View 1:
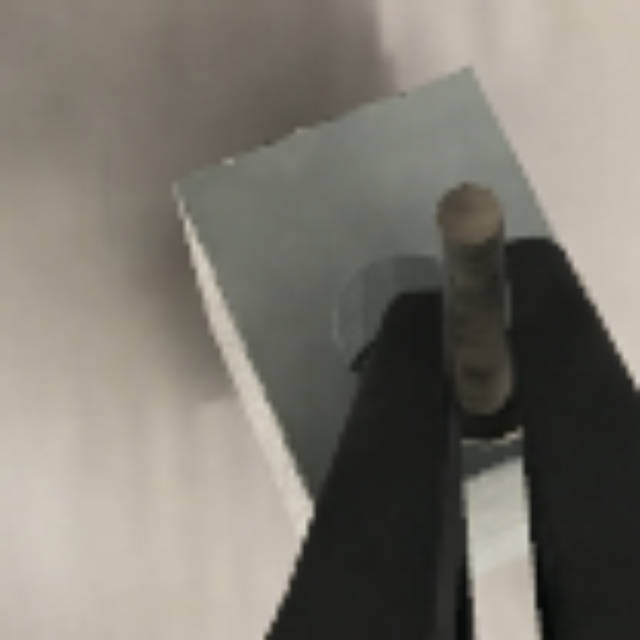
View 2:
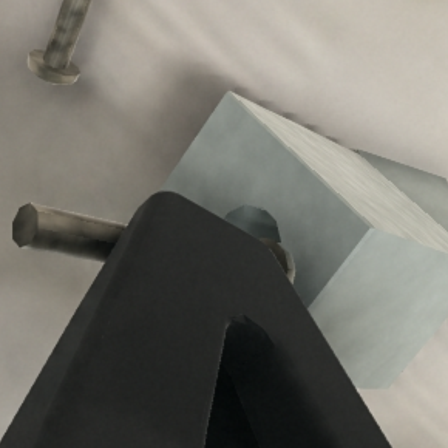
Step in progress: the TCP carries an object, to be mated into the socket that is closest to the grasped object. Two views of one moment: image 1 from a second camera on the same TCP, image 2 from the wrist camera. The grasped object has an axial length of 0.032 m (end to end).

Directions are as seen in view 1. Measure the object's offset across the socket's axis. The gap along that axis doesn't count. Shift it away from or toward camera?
Away

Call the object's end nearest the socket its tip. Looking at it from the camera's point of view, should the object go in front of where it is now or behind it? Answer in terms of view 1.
behind

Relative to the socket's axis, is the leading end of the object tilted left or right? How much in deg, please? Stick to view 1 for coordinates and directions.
right, 3°

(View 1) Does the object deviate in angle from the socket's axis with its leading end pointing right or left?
right

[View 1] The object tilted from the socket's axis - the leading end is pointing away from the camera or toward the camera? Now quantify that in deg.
toward, 2°

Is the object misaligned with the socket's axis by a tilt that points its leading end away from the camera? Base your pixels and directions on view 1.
no
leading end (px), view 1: (482, 400)
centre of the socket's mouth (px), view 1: (407, 322)
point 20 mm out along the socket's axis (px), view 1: (407, 222)
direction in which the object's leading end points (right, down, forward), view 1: [0.07, 0.43, 0.90]
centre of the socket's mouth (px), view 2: (244, 247)
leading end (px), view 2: (274, 274)
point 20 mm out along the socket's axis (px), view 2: (126, 218)
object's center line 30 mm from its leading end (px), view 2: (50, 230)
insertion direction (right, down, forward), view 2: [0.56, 0.16, 0.81]
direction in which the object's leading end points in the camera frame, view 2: [0.61, 0.17, 0.77]
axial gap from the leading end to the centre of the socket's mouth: 4.1 mm
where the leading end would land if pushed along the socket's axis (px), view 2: (295, 279)
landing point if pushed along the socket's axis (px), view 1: (480, 416)

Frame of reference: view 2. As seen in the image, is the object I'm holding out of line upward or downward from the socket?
downward
